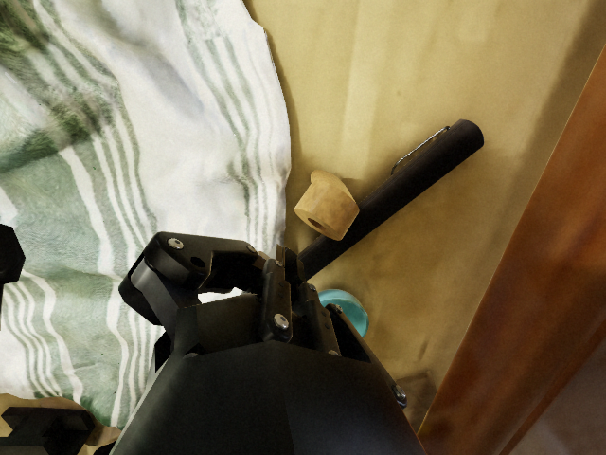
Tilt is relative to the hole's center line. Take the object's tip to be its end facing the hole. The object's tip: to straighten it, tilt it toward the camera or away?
Toward, by 6°.
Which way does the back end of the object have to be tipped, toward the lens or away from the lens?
Away from the lens
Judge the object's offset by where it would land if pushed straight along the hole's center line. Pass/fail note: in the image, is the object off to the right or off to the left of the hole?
Off to the left
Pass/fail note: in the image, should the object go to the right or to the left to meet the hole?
To the right
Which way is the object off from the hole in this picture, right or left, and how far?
Left, 5.9 mm
